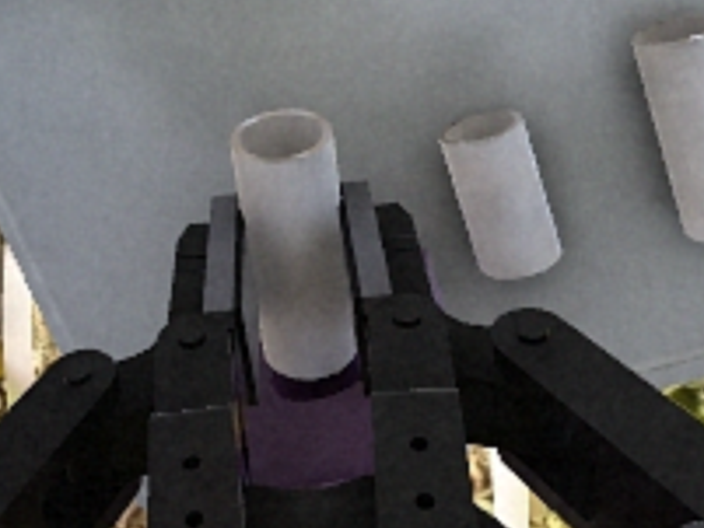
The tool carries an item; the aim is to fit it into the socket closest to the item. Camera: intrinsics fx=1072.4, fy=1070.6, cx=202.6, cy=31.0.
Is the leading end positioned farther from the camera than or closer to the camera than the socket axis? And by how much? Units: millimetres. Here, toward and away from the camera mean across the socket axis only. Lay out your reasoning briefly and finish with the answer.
Leading end at (310, 345), socket at (321, 368)
Gap along the axis ≈ 6.5 mm
Pushed straight in, it lands at (319, 373)
Its miss has a component of 3.9 px closer to the camera
Scale that way ≈ 2.5 px/mm
Offset = 3.9 / 2.5 = 1.6 mm
Answer: 1.6 mm closer
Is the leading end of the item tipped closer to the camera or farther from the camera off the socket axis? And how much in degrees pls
13 degrees farther
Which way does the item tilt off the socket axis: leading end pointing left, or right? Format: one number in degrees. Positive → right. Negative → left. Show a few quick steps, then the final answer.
Leading end at (310, 345)
50 mm back along its center line: (280, 135)
If it were straight, that would be at (232, 122)
The difference has a component of 40.1 px right
At about 5.25 px/mm, that's 40.1 / 5.25 = 7.6 mm
Its tail end leans asin(7.6 / 50) = 9° that way, so its leading end points left
Answer: -9
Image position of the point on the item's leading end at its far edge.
(301, 315)
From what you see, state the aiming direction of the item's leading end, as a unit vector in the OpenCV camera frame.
[0.15, 0.90, 0.41]
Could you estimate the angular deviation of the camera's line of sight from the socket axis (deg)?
61
